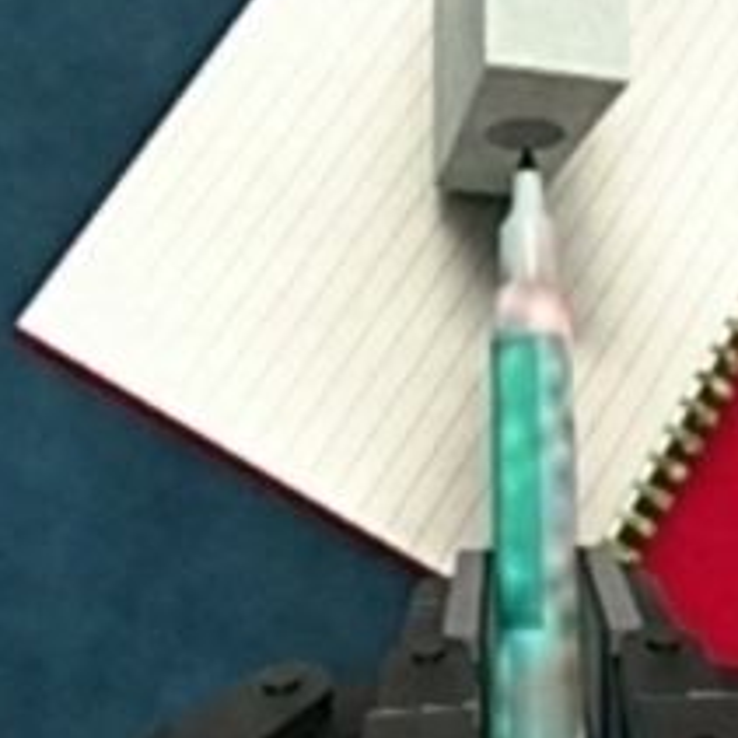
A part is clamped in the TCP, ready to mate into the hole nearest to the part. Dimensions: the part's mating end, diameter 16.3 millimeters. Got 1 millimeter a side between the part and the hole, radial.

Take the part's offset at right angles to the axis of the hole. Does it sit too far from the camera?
No.
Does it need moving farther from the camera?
Yes.
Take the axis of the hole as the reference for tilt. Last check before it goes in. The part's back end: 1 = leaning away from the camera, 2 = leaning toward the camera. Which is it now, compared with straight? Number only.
2
